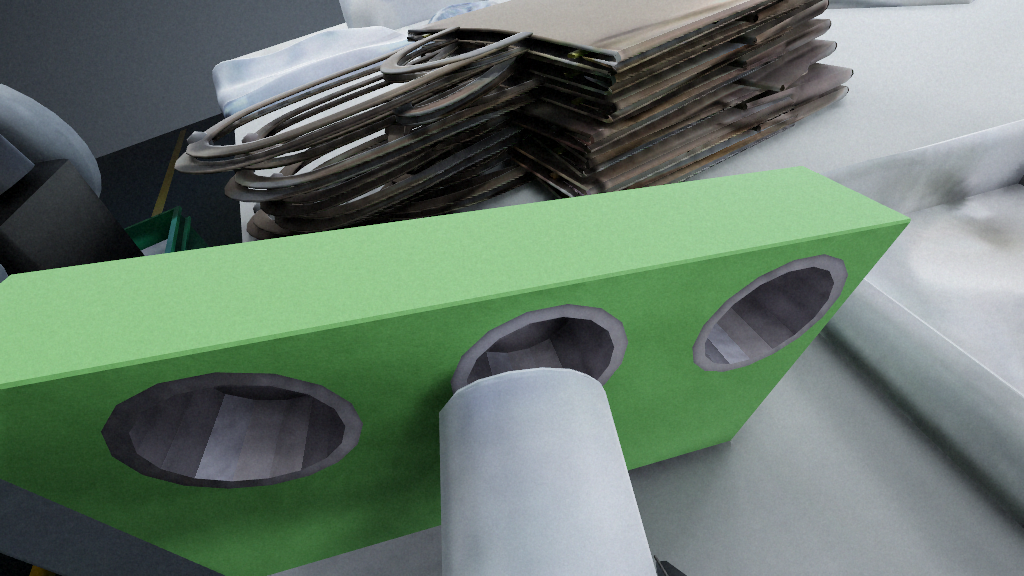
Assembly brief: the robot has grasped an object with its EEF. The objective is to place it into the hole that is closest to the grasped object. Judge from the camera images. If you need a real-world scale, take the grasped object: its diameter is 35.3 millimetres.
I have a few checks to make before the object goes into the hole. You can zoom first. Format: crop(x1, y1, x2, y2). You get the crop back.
crop(330, 226, 680, 576)
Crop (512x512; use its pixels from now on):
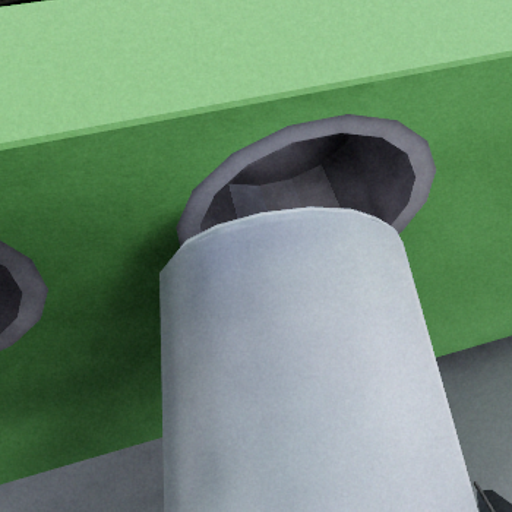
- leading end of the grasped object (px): (280, 249)

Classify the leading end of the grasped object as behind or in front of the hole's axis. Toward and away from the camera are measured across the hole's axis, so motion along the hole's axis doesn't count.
in front

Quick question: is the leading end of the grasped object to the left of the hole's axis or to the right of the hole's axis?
left

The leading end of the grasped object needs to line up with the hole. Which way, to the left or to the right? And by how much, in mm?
right, 6.4 mm
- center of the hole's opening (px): (311, 213)
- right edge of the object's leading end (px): (393, 228)
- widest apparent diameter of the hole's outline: 224 px
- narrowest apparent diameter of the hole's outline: 126 px
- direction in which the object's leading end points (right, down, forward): [-0.13, -0.82, 0.56]

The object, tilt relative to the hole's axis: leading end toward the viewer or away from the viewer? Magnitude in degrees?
toward, 12°
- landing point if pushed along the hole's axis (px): (269, 215)
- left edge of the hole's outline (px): (204, 252)

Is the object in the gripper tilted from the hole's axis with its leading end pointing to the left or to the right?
right
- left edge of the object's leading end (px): (169, 269)
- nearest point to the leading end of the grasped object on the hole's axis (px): (323, 245)
